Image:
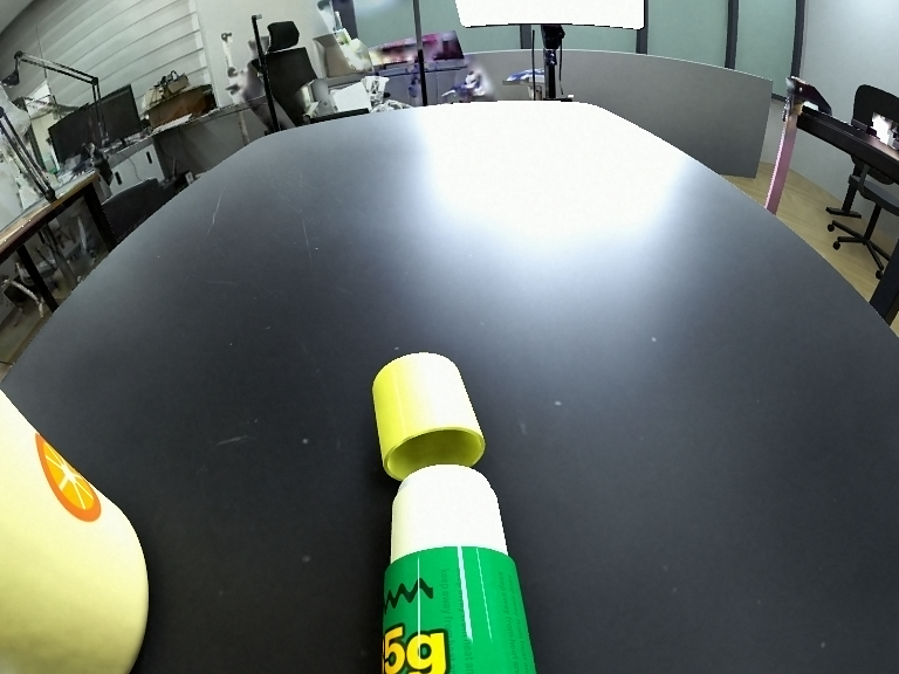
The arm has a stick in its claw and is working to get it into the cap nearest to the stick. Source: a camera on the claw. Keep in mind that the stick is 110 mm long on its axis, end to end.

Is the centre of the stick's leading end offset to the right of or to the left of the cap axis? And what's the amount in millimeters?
0 mm

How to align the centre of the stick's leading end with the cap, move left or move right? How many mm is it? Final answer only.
0 mm

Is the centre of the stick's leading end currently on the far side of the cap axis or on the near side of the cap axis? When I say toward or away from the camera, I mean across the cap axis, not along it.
Near side

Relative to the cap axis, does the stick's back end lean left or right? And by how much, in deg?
8 degrees left

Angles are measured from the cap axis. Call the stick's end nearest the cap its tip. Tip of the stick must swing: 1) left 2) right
1

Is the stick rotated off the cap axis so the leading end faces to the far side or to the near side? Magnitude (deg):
13 degrees to the far side

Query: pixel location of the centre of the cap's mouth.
[435, 458]

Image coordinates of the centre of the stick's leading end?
[444, 493]

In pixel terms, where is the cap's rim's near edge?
[428, 432]

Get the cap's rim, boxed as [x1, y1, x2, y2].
[387, 429, 480, 481]

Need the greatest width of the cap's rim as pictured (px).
95

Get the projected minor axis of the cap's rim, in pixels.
47

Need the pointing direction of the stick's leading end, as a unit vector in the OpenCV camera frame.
[-0.07, -0.48, 0.87]

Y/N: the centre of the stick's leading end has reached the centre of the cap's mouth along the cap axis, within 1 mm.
No

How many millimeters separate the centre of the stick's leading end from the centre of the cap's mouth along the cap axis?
13 mm

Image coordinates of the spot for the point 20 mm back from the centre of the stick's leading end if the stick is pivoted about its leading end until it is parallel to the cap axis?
[463, 562]

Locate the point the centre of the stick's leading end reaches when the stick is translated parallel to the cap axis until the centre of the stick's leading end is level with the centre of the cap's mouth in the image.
[433, 454]
